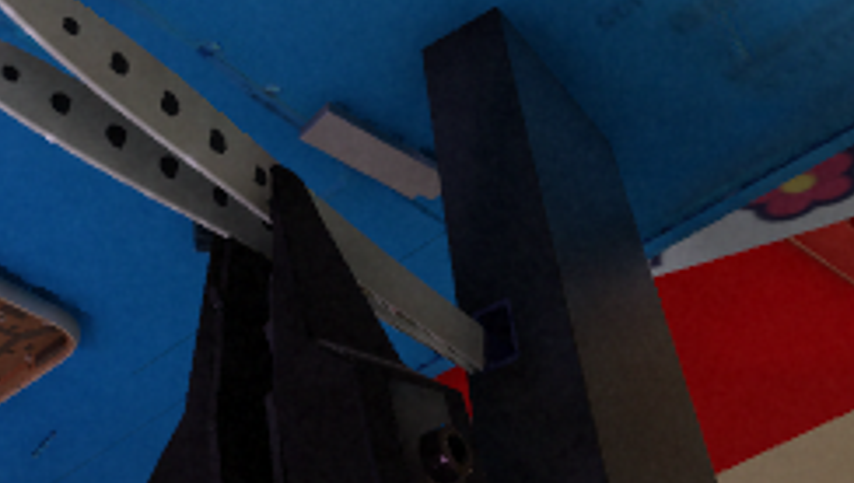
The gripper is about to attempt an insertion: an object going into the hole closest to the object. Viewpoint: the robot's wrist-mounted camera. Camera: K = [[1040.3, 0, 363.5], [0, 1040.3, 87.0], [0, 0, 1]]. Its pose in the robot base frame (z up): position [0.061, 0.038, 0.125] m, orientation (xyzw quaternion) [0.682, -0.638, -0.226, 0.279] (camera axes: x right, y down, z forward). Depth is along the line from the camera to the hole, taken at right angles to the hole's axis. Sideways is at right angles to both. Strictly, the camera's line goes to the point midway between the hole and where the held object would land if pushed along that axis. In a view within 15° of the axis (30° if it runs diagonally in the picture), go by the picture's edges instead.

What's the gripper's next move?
Tilt the object's back end 4° up in the image and 5° towards the camera, pivoting on its leading end. Turn it 7° counterclockwise, as seen from its back end. Move the object 0.0036 m up in the image and 0.0019 m away from the camera. Then guide it straight in.

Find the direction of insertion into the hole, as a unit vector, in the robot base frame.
[-0.75, -0.66, 0.00]

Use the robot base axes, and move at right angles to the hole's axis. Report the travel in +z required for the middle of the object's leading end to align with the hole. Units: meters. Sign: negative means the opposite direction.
-0.0036

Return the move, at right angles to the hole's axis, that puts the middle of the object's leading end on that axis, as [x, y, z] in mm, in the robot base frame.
[1.2, -1.4, -3.6]

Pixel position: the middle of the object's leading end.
(476, 349)

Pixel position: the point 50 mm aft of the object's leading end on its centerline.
(236, 186)

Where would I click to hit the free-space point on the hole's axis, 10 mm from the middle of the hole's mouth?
(461, 305)

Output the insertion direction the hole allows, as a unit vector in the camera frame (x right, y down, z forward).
[0.59, 0.58, 0.56]

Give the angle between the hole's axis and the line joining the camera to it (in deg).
42°

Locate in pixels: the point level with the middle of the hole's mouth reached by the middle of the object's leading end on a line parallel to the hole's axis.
(488, 359)

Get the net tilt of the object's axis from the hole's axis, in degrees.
6°
